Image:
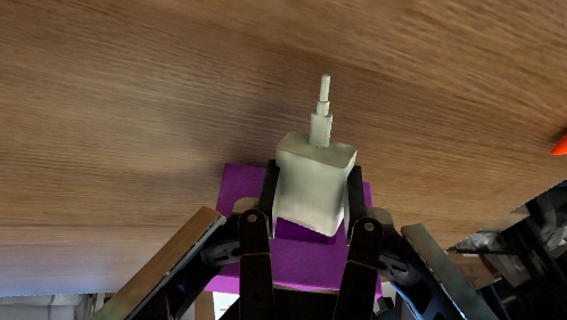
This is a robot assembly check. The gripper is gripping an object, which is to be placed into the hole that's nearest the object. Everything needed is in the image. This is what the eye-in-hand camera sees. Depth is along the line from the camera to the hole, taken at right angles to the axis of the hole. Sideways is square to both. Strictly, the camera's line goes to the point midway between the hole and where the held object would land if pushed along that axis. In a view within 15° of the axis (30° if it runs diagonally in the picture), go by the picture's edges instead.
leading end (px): (308, 225)
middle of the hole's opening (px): (305, 225)
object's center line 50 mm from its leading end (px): (315, 158)
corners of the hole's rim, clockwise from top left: (276, 206), (335, 214), (336, 245), (274, 237)
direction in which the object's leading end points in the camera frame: [-0.02, 0.80, 0.61]
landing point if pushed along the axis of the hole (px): (305, 230)
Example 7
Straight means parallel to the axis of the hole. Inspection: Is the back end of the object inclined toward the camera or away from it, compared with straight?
The back end is inclined 11° away from the camera.
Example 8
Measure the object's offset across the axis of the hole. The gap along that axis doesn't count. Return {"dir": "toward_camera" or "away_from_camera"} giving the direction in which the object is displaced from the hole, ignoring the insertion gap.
{"dir": "toward_camera"}
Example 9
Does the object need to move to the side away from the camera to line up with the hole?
Yes
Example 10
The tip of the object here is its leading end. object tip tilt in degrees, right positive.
12
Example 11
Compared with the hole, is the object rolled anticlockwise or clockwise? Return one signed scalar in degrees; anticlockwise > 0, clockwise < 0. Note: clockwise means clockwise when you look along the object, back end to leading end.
-25
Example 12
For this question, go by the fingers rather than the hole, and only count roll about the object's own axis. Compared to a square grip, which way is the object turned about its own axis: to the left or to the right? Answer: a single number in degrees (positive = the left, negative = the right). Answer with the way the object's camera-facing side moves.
21
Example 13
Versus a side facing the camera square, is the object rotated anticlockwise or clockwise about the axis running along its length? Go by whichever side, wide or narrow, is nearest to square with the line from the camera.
clockwise
